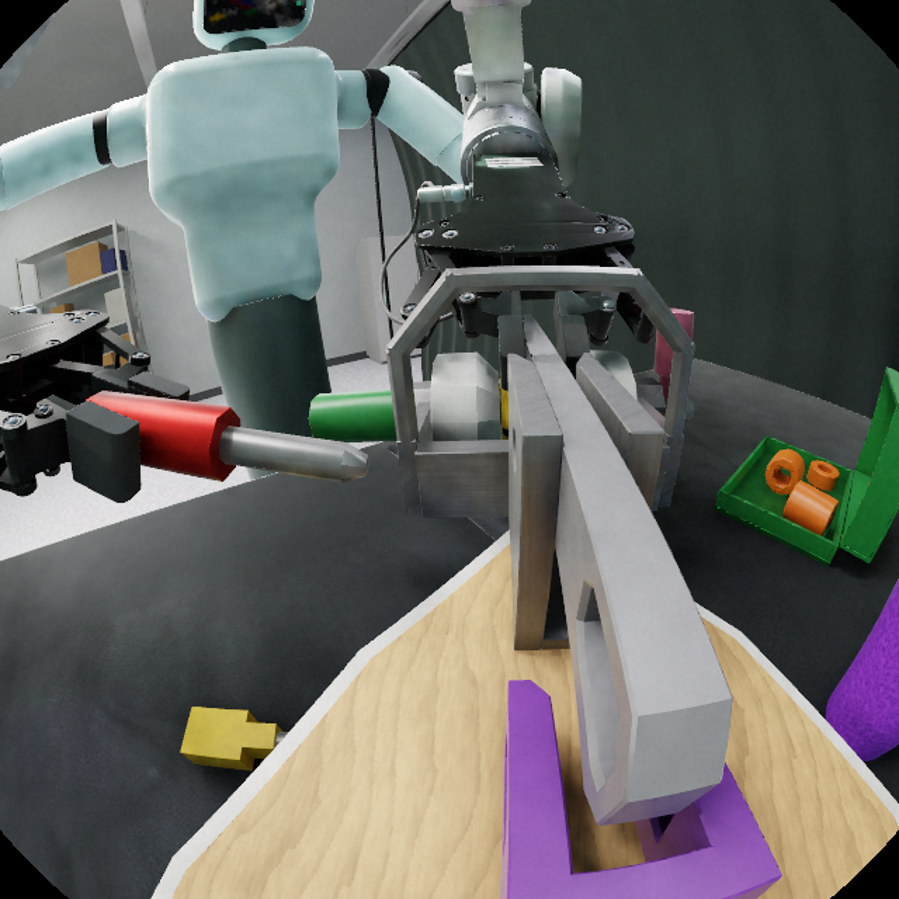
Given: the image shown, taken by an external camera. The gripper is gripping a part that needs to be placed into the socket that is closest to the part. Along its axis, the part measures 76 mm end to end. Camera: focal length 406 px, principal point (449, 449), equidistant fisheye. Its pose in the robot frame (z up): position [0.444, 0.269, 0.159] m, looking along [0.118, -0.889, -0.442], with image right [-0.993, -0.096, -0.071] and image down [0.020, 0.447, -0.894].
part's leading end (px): (367, 466)
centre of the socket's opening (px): (515, 454)
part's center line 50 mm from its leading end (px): (169, 435)
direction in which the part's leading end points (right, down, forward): [0.99, 0.14, 0.09]
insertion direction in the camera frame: [0.99, -0.03, -0.12]
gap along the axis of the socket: 30.9 mm
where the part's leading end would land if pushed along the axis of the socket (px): (515, 463)
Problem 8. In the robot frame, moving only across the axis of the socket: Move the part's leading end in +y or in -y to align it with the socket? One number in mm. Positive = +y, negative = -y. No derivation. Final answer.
0.3
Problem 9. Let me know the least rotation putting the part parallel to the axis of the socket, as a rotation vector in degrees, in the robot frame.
[0, 14, -6]
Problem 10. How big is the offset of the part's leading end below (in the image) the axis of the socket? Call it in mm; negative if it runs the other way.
1.8
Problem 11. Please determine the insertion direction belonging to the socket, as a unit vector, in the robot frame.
[-1.00, 0.00, 0.01]
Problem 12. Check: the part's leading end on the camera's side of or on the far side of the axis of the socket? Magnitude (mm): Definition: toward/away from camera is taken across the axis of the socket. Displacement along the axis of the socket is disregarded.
Unclear from this view: somewhere between 8.0 mm to the camera's side and 19.0 mm to the far side. I'd look again from closer, or from another side.
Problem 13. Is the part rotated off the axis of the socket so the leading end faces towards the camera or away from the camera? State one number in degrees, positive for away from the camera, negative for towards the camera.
12
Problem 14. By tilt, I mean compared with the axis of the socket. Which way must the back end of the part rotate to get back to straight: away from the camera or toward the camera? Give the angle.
Away from the camera, 12°
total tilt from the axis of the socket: 15°
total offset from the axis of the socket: 2.3 mm
